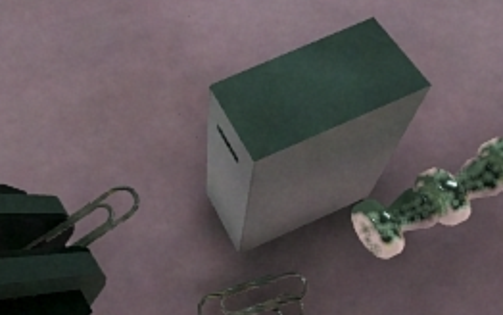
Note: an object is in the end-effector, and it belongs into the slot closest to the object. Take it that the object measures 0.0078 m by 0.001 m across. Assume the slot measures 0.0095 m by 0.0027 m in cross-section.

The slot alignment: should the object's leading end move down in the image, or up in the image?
up
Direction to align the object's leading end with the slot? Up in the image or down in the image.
up
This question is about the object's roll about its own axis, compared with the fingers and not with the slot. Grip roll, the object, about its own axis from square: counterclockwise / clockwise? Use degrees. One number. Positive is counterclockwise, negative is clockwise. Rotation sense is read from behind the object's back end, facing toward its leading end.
+5.0
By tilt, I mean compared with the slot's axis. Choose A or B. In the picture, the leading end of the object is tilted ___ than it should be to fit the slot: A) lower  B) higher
B
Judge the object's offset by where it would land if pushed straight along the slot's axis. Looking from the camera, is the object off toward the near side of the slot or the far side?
Near side
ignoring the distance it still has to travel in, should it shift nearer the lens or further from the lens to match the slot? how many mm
further from the lens, 6.2 mm
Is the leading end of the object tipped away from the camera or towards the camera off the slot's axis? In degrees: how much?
away, 1.7°
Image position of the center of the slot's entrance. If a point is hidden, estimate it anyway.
(227, 143)
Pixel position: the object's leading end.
(136, 192)
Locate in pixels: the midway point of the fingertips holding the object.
(34, 272)
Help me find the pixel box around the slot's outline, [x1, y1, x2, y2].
[217, 124, 238, 163]
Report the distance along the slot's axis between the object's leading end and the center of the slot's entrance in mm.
22.6 mm
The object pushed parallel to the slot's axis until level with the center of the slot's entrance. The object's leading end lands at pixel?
(237, 148)
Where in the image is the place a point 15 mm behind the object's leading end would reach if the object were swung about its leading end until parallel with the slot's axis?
(67, 221)
